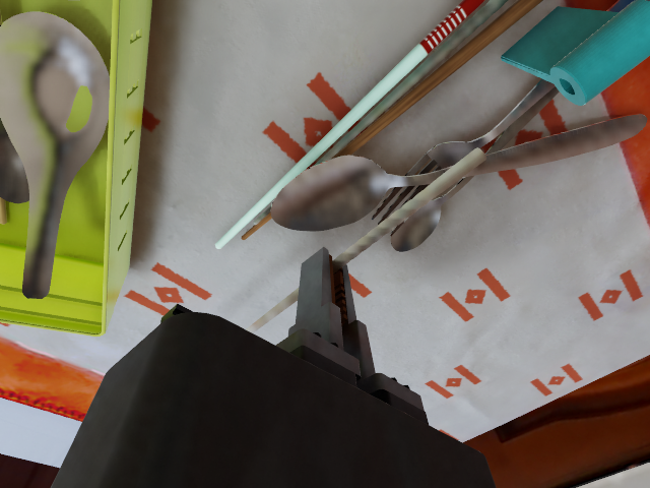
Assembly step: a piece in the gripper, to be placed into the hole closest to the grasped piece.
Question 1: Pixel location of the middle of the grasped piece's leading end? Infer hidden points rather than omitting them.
[482, 152]
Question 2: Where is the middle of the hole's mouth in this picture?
[567, 86]
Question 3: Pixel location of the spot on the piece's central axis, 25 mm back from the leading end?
[430, 192]
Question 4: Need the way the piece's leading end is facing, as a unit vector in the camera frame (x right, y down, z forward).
[0.72, -0.58, -0.37]
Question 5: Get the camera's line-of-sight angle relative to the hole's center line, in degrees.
72.4
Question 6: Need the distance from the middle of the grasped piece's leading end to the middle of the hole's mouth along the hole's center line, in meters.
0.0361
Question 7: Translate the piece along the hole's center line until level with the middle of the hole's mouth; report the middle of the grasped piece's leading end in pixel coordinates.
[571, 83]
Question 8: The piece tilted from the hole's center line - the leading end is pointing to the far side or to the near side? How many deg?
0.4° to the near side
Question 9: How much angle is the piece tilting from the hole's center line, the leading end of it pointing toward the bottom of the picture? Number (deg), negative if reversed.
0.8
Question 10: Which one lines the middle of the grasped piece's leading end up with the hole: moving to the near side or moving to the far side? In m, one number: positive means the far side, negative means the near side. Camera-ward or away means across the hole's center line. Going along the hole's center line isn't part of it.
0.0048
